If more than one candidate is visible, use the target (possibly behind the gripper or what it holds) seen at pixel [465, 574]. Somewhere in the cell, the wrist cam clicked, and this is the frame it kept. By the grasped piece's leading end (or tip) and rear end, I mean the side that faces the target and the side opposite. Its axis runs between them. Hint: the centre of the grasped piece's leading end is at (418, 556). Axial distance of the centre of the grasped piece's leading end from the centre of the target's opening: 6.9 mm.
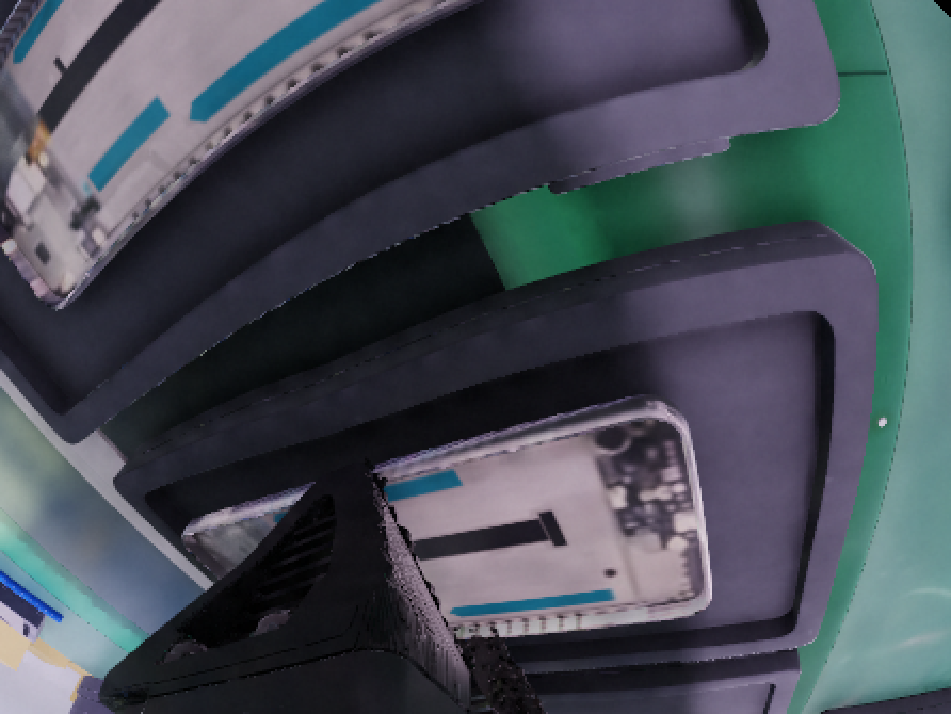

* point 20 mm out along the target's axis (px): (454, 625)
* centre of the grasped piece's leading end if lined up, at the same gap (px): (461, 591)
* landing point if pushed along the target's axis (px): (423, 539)

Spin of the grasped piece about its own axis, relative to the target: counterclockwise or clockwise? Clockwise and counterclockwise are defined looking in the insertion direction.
counterclockwise

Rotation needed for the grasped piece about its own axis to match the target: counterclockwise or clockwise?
clockwise

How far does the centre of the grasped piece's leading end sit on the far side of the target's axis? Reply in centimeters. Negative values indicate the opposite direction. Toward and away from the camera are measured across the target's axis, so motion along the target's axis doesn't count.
-1.37

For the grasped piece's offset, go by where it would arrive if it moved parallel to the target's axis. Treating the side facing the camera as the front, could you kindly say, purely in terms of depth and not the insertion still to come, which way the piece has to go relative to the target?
Toward the back

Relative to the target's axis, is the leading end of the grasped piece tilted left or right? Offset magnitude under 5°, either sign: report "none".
none

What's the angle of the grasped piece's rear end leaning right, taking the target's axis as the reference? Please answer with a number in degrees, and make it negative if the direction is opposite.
-1
